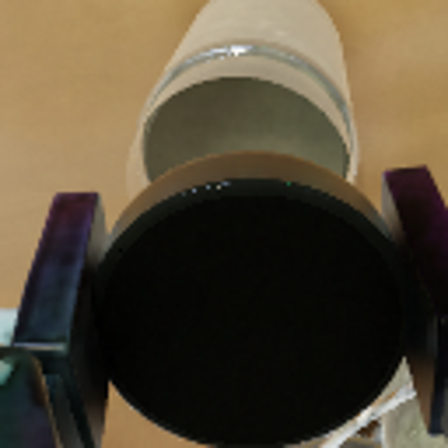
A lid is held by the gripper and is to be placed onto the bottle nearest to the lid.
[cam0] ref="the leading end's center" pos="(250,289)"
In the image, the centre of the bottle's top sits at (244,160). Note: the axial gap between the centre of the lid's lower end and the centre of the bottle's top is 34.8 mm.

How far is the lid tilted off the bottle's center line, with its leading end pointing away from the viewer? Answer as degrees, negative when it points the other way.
3
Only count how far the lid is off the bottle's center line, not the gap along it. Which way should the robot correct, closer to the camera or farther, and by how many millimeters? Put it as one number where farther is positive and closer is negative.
-7 mm
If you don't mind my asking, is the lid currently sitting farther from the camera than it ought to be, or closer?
farther
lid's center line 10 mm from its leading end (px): (251,322)
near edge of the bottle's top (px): (258,65)
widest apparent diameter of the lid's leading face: 299 px
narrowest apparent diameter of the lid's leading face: 256 px
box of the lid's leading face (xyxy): [100, 150, 399, 407]
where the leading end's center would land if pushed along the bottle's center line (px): (261,196)
